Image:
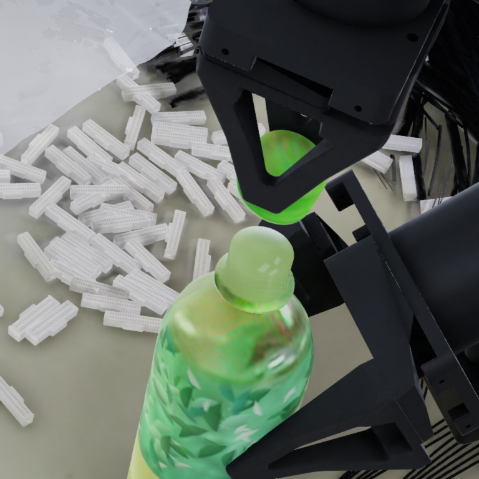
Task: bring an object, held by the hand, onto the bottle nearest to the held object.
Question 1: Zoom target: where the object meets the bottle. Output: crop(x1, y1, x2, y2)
crop(160, 120, 340, 300)
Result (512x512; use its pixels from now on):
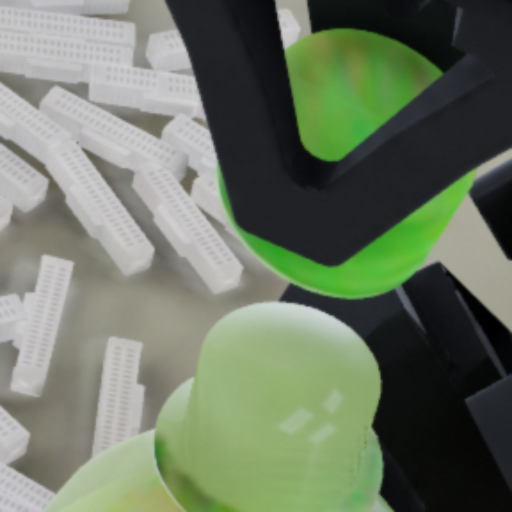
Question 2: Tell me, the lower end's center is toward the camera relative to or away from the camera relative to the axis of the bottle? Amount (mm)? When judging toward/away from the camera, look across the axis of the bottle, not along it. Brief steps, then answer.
Lower end at (320, 204), bottle at (290, 371)
Gap along the axis ≈ 24.4 mm
Pushed straight on, it lands at (284, 328)
Its miss has a component of 40.3 px away from the camera
Scale that way ≈ 5.61 px/mm
Offset = 40.3 / 5.61 = 7.2 mm
Answer: away, 7.2 mm
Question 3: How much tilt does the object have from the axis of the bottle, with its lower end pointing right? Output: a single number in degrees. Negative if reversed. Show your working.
Lower end at (320, 204)
10 mm back along its center line: (352, 158)
If it were straight, that would be at (336, 152)
The difference has a component of 17.1 px right
At about 7.88 px/mm, that's 17.1 / 7.88 = 2.2 mm
Its upper end leans asin(2.2 / 10) = 13° that way, so its lower end points left
Answer: -13
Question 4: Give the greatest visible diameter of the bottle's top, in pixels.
185 px
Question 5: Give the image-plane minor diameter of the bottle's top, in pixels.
136 px
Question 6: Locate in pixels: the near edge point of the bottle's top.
(271, 438)
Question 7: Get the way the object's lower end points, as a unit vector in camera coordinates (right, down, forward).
[-0.38, 0.56, 0.73]
